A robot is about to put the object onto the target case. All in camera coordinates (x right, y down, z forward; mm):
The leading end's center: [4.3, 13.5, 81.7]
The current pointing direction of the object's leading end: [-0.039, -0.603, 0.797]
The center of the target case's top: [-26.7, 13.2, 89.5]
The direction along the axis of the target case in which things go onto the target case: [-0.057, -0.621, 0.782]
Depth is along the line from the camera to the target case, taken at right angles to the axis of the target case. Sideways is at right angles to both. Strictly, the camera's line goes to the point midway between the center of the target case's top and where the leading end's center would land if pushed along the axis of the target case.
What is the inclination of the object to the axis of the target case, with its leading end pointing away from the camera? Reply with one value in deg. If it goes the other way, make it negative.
1
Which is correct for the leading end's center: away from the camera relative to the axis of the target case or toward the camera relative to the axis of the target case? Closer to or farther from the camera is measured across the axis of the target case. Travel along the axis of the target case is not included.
toward
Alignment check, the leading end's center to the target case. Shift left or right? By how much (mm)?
29.8 mm left
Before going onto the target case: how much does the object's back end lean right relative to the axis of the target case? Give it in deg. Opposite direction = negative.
-1
